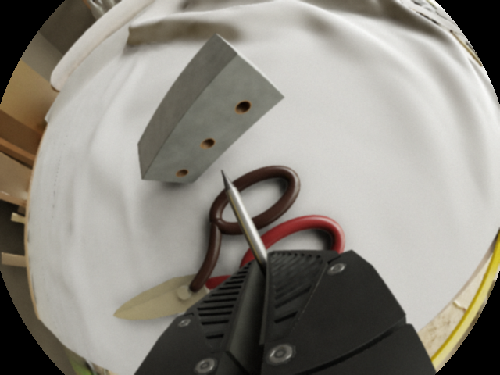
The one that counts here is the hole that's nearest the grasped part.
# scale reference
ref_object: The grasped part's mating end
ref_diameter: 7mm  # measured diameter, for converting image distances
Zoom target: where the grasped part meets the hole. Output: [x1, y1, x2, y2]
[170, 120, 280, 230]
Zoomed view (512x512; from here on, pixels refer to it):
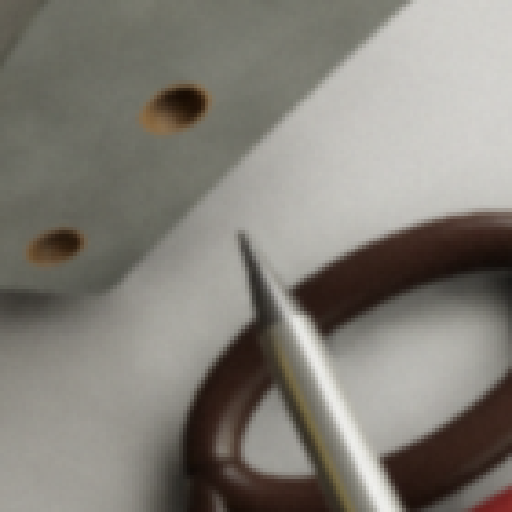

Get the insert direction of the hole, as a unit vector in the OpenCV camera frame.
[-0.41, -0.85, 0.34]

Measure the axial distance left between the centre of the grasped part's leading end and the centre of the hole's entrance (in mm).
21.4 mm

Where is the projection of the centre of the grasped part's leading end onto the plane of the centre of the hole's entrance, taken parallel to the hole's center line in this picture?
(188, 104)

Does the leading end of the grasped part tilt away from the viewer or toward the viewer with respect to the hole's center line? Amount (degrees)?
toward, 4.5°

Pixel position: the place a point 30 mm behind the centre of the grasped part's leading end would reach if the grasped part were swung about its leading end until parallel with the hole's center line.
(335, 447)

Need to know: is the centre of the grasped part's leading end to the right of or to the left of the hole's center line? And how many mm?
right, 1.9 mm

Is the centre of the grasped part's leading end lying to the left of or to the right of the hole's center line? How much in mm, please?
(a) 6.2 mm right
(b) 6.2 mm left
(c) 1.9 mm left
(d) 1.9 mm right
d

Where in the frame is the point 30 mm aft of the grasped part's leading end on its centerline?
(339, 449)

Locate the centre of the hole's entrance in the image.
(175, 109)

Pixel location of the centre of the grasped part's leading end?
(240, 230)

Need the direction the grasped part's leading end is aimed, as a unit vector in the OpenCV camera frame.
[-0.42, -0.87, 0.26]
